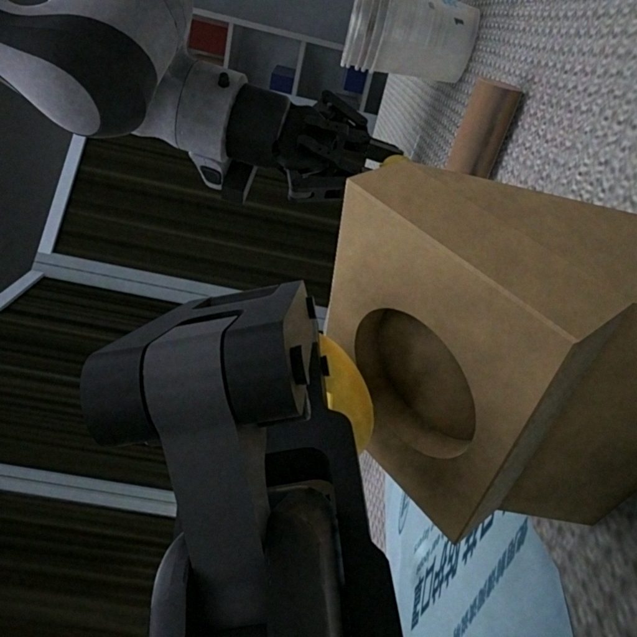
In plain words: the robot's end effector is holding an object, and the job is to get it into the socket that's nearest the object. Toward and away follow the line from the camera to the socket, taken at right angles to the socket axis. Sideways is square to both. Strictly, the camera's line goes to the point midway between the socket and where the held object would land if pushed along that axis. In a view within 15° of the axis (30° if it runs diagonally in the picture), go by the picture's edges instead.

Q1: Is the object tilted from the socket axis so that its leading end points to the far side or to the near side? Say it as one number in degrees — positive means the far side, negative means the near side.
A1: -1
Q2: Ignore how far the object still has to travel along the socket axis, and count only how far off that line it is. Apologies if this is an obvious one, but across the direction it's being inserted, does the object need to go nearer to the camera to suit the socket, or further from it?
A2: nearer
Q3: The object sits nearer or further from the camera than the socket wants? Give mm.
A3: Further, 22.1 mm.
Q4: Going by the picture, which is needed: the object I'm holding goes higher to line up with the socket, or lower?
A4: lower
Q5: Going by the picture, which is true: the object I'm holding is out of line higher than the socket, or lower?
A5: higher
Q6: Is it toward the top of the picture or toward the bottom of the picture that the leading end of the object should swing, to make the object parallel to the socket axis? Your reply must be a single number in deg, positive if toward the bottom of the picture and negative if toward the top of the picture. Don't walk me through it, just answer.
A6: 0
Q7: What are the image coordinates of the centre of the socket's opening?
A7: (408, 384)
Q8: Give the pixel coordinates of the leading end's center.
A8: (338, 384)
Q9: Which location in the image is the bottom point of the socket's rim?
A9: (453, 457)
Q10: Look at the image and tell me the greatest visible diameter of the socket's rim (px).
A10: 168
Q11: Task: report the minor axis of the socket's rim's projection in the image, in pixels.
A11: 94
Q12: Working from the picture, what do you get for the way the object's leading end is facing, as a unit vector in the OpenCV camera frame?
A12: [0.79, -0.38, 0.48]
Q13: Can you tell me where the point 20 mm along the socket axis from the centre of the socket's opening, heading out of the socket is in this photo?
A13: (357, 416)
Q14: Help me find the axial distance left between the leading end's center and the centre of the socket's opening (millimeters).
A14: 8.3
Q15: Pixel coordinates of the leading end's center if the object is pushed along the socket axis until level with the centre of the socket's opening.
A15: (357, 373)
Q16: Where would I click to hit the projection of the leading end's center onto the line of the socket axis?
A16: (388, 397)
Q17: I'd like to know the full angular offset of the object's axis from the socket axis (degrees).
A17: 1
